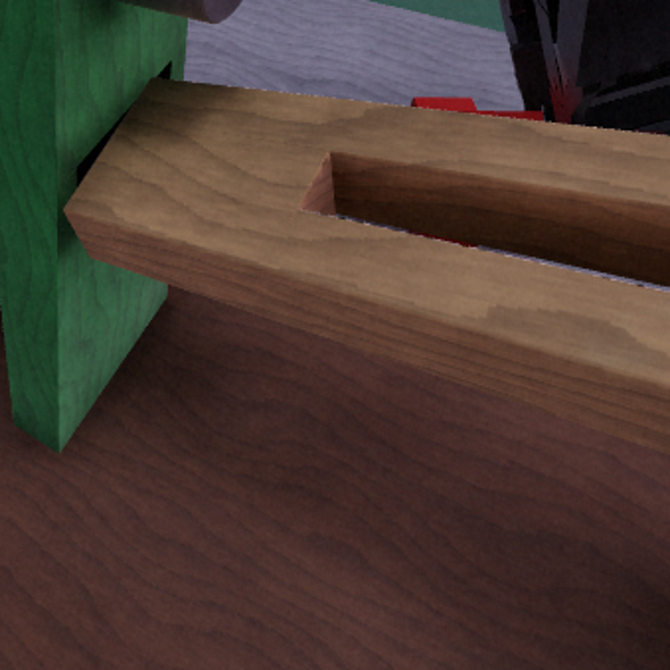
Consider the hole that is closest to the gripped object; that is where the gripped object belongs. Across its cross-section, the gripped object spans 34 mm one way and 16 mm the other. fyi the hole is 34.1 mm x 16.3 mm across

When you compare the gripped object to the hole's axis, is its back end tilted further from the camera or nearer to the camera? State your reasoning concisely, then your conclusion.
If it were straight, the gripped object would be seen about 70° from end-on
It's seen about 60° from end-on
Its back end leans 70 - 60 = 10° nearer to the camera, so its leading end points further from the camera
Answer: Nearer
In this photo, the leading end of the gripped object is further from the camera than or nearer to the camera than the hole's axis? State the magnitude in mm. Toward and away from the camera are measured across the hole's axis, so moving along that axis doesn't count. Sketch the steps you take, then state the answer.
Leading end at (118, 166), hole at (126, 144)
Gap along the axis ≈ 2.1 mm
Pushed straight in, it lands at (109, 163)
Its miss has a component of 8.8 px nearer to the camera
Scale that way ≈ 1.81 px/mm
Offset = 8.8 / 1.81 = 4.9 mm
Answer: Nearer, 4.9 mm
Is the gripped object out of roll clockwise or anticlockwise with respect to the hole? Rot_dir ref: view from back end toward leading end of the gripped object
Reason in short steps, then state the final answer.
Across its leading end, its midline runs from (74, 235) to (160, 103)
Matched to the hole, that would run from (68, 222) to (163, 116)
So it's rolled about 12° anticlockwise
Answer: Anticlockwise
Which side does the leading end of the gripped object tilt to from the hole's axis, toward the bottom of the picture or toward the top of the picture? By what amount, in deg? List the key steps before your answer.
Leading end at (118, 166)
50 mm back along its center line: (418, 233)
If it were straight, that would be at (404, 275)
The difference has a component of 44.0 px toward the top of the picture
At about 6.86 px/mm, that's 44.0 / 6.86 = 6.4 mm
Its back end leans asin(6.4 / 50) = 7° that way, so its leading end points toward the bottom of the picture
Answer: Down, 7°
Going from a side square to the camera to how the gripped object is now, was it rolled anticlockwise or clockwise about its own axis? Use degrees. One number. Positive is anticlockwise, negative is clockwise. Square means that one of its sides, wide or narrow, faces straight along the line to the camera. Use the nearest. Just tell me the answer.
-34
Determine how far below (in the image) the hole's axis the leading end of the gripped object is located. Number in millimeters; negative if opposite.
4.5
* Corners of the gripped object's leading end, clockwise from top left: (150, 74), (169, 130), (87, 258), (59, 209)
